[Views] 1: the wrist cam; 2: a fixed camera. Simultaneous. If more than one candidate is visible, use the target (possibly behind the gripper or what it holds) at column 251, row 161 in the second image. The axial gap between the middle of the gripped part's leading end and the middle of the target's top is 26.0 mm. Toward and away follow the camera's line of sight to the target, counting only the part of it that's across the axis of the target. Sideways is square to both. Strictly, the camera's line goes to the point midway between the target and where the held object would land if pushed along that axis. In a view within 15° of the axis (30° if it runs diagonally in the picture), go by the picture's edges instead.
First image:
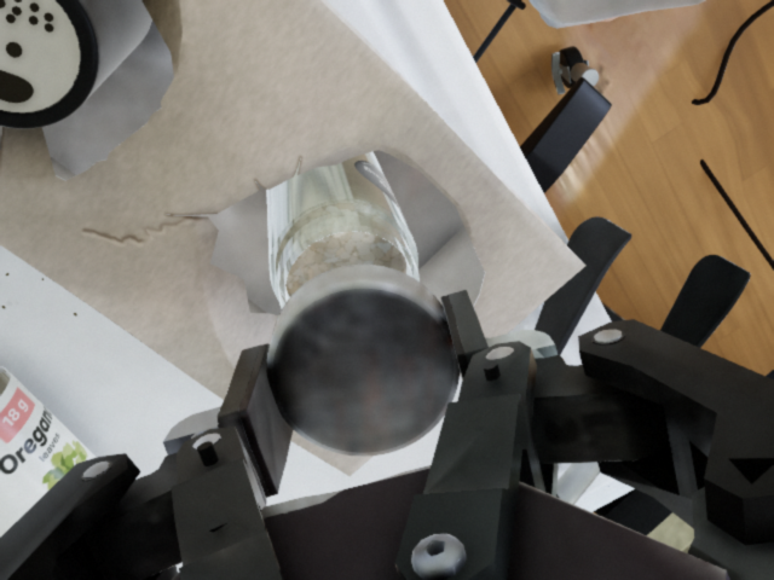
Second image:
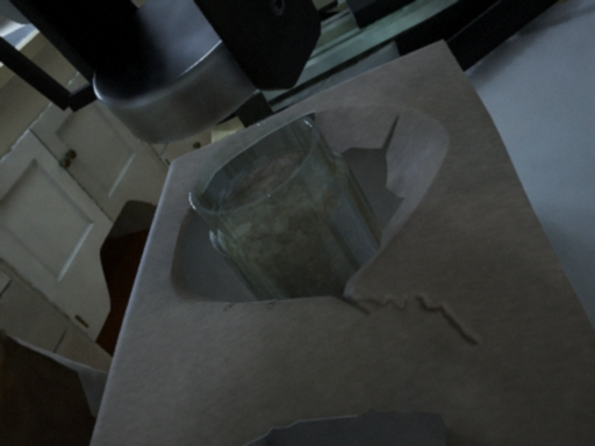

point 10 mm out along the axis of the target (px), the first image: (354, 309)
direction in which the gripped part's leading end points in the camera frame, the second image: [0.46, 0.54, 0.71]
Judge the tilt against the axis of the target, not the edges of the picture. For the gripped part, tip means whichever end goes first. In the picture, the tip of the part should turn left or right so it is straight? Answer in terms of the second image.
left
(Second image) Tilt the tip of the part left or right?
Left
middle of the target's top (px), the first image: (350, 291)
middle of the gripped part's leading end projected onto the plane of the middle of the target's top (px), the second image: (258, 154)
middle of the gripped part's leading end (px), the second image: (204, 70)
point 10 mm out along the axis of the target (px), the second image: (231, 131)
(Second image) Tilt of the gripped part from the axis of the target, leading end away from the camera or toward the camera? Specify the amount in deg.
away, 10°
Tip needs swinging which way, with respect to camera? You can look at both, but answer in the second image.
Toward the camera.
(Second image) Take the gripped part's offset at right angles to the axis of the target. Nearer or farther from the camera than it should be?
farther
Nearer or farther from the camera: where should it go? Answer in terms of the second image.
nearer
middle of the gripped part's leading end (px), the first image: (363, 350)
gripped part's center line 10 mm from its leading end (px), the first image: (363, 368)
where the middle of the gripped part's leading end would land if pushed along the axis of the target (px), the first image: (351, 300)
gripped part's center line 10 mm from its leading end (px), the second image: (178, 38)
